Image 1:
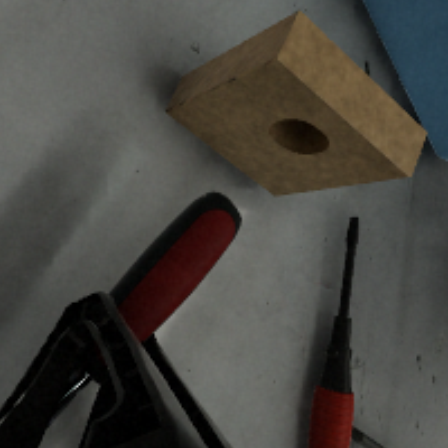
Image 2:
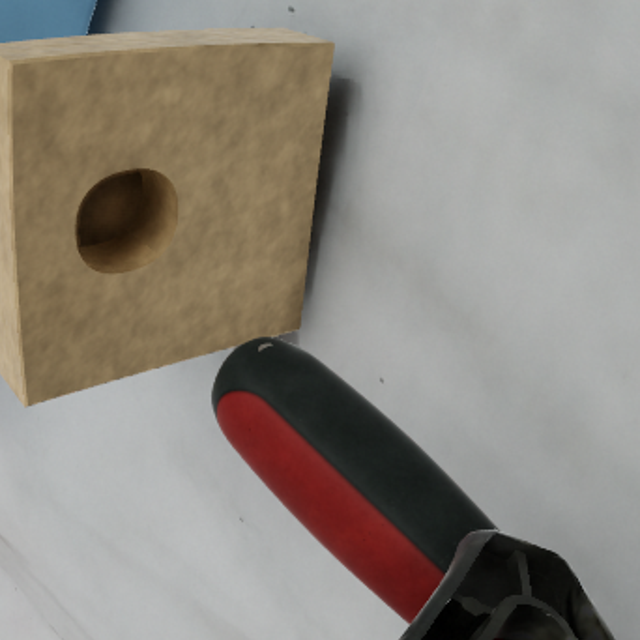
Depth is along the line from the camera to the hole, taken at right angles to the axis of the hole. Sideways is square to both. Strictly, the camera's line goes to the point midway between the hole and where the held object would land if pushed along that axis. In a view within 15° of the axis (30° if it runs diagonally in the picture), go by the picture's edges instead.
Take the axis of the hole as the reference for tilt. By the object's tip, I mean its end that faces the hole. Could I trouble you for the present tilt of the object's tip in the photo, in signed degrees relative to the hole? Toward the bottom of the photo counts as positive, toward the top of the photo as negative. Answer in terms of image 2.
-6°

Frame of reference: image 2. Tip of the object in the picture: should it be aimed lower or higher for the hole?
lower

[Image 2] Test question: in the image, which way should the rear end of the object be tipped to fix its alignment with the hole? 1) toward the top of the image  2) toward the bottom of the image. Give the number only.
1

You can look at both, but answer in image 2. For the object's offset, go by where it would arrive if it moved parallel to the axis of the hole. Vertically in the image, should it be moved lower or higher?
Higher

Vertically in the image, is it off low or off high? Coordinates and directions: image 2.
Low

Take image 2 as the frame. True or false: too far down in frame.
True

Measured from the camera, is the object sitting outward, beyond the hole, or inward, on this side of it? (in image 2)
Outward

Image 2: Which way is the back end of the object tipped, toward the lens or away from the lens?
Away from the lens

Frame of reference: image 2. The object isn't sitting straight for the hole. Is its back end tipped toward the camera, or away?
Away
